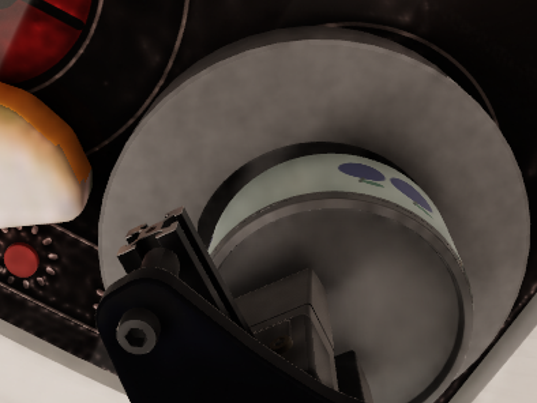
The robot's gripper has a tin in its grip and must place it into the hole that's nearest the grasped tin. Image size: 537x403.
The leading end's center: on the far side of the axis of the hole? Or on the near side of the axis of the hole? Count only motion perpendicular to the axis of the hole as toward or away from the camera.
Far side
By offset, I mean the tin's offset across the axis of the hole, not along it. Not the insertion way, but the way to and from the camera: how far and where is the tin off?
1 mm too far from the camera
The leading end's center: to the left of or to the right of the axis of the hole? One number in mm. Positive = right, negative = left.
3
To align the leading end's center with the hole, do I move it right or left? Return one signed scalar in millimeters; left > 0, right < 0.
3
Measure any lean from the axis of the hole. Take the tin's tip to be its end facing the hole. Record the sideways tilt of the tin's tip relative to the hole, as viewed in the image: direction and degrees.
Right, 3°
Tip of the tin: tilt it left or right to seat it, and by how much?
Left by 3°
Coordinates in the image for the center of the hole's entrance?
(318, 262)
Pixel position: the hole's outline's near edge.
(298, 143)
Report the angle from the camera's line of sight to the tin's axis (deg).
26
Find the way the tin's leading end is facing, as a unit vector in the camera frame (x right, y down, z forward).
[-0.05, -0.42, 0.91]
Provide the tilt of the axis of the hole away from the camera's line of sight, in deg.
28
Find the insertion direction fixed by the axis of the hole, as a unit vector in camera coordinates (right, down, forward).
[-0.12, -0.45, 0.89]
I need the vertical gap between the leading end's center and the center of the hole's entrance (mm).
5
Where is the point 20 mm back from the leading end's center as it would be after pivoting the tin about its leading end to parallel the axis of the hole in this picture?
(338, 311)
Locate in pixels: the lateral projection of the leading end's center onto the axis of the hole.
(319, 271)
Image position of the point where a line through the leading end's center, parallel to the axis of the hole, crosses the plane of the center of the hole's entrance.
(329, 263)
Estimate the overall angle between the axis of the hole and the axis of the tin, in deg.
4
